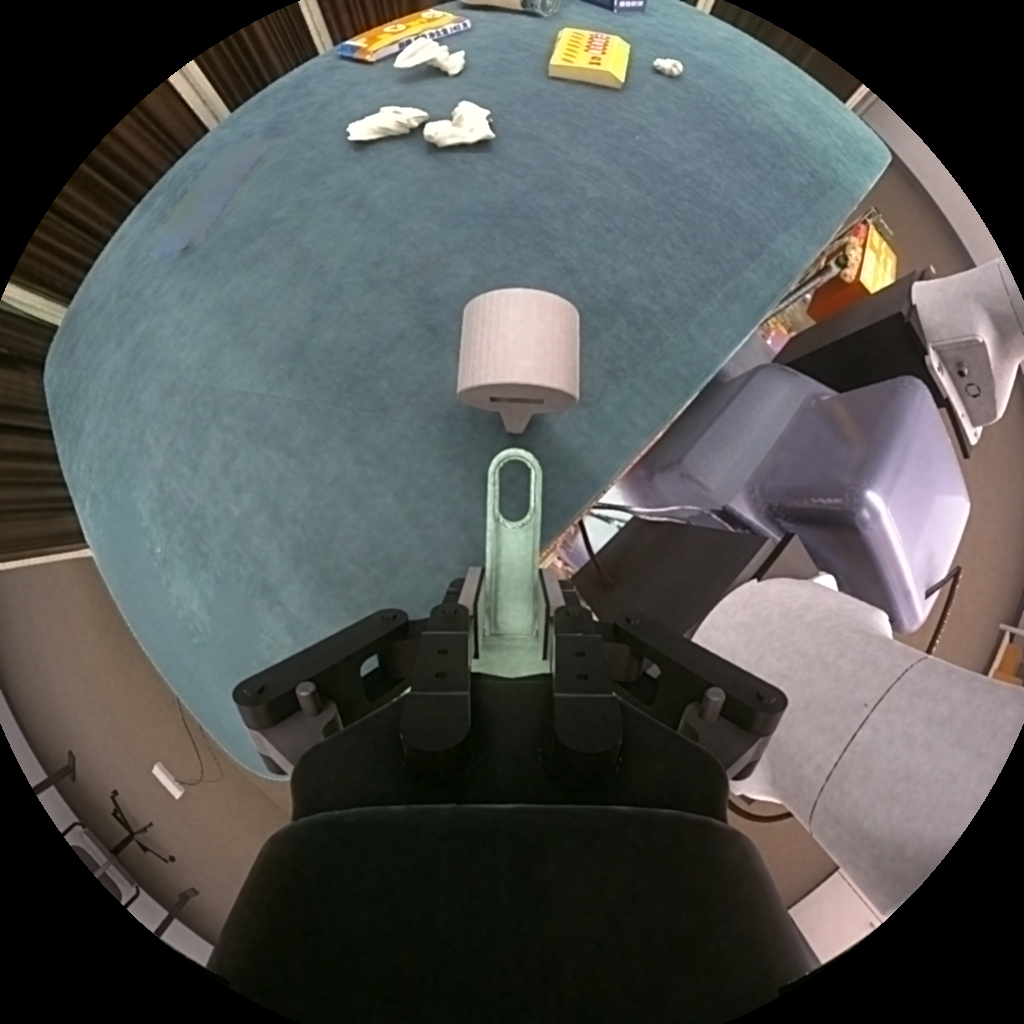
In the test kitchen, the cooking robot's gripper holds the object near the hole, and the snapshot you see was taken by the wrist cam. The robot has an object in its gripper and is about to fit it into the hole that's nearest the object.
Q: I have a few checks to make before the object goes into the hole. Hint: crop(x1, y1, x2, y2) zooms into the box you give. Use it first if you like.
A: crop(390, 350, 670, 630)
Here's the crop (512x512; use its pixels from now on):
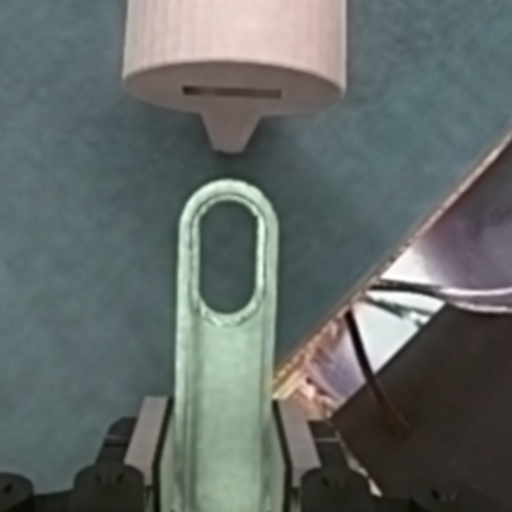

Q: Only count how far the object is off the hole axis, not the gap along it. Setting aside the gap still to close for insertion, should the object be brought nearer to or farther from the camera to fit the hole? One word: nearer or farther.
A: farther

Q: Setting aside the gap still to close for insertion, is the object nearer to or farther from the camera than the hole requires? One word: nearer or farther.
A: nearer

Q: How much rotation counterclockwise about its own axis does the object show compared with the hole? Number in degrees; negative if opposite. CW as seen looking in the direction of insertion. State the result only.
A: 0

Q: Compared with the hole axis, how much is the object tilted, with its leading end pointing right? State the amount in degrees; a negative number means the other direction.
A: -1

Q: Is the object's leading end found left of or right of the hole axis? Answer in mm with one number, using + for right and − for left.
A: 0.1

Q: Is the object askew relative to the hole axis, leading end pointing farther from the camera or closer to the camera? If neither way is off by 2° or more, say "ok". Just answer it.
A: Closer

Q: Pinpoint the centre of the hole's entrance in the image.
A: (233, 92)

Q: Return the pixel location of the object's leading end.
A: (230, 180)

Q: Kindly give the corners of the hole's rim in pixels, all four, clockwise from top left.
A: (181, 85), (285, 90), (282, 99), (183, 94)

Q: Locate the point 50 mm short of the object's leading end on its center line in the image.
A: (222, 407)

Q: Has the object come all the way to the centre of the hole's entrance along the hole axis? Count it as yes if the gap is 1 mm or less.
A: No

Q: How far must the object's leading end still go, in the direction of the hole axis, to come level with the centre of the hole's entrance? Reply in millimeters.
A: 20.4 mm

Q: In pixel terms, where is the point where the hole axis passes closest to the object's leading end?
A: (229, 183)

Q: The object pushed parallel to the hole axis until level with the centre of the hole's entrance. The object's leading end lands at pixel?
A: (234, 85)
